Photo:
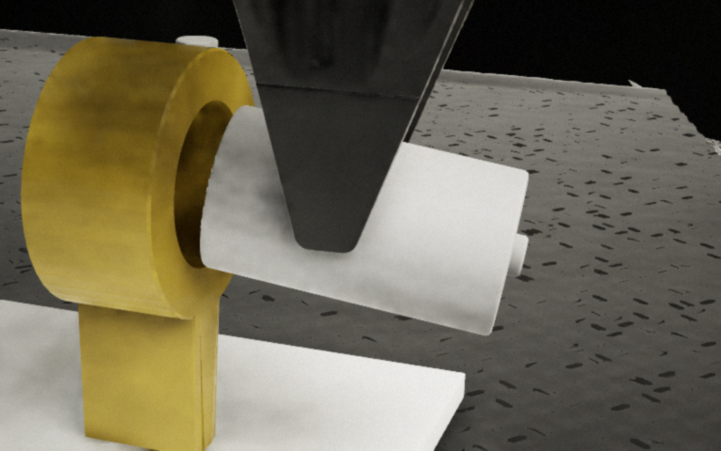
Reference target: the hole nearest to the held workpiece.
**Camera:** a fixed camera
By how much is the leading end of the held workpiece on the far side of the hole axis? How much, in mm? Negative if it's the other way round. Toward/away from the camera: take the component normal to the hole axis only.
-2.9
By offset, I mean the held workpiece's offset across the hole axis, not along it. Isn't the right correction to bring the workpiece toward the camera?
No
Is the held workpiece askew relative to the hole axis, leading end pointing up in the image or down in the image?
Up
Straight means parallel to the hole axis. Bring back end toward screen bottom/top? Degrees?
Toward screen top, 6.3°
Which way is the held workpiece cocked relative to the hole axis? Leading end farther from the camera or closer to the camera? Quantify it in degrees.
Closer, 10.3 degrees
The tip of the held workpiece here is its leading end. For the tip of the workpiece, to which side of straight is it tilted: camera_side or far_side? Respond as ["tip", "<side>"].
["tip", "camera_side"]
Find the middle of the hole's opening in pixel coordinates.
(209, 184)
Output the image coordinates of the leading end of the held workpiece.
(222, 185)
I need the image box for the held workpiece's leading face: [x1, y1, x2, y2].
[196, 103, 246, 265]
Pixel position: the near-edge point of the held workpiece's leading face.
(204, 184)
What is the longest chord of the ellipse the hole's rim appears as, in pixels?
169 px
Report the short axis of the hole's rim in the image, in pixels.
64 px
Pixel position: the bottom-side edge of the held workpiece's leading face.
(203, 266)
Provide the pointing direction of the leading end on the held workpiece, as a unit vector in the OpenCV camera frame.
[-0.97, -0.23, 0.09]
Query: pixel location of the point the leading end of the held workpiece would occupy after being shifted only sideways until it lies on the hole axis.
(227, 187)
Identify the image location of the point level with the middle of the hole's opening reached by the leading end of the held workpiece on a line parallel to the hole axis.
(203, 182)
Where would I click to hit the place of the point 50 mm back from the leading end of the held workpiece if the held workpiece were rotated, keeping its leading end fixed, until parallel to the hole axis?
(467, 215)
